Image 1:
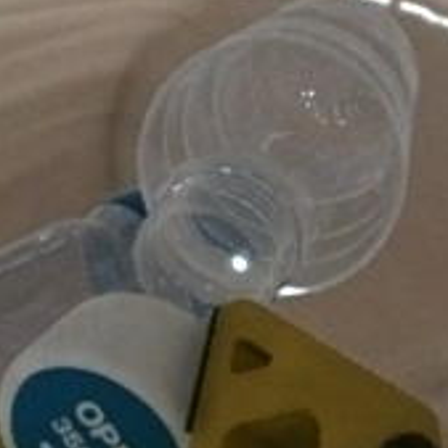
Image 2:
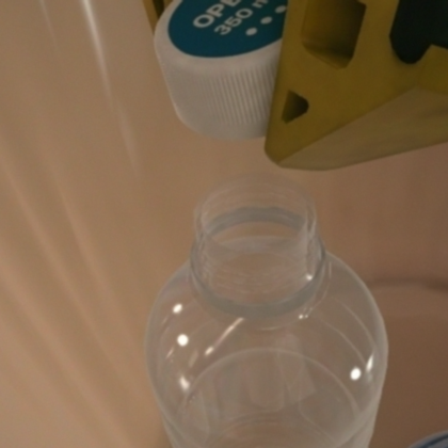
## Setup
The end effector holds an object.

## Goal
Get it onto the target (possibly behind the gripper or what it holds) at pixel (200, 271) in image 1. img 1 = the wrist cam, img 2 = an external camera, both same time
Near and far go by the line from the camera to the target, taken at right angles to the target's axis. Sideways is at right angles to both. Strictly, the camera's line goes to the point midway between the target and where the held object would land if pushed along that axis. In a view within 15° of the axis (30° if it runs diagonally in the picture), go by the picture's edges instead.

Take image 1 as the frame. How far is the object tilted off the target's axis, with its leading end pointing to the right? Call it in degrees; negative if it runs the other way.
6

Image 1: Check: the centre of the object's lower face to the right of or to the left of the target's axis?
Right

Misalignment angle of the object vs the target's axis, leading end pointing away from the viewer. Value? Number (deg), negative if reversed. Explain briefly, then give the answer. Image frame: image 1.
If it were straight, the object would be seen about 47° from end-on
It's seen about 41° from end-on
Its back end leans 47 - 41 = 6° toward the viewer, so its leading end points away from the viewer
Final answer: 6

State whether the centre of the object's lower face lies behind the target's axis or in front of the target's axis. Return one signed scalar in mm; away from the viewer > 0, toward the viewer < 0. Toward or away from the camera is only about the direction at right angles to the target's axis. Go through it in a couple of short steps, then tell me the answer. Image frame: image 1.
Image 1: leading end at (145, 394), target at (200, 271)
Image 2: leading end at (255, 81), target at (253, 212)
Let g be the gap along the axis, d the offset away from image 1's camera, and s the offset to the right in image 1
s ≈ 3.1 mm
In image 1 it looks 18.4 mm out along the axis: 0.58 g + 0.81 d - 0.02 s = 18.4
In image 2 it looks 23.4 mm out along the axis: 0.7 g - 0.31 d + 0.64 s = 23.4
Solving: g = 30.9 mm, d = 0.7 mm
Final answer: 0.7
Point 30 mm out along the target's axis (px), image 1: (129, 376)
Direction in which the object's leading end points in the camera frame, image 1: [0.40, -0.44, 0.80]
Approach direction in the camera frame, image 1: [0.37, -0.57, 0.74]
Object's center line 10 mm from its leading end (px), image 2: (244, 34)
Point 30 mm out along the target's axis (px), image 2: (246, 94)
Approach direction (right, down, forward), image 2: [0.17, 0.65, 0.74]
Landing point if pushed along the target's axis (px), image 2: (261, 202)
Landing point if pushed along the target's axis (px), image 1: (214, 283)
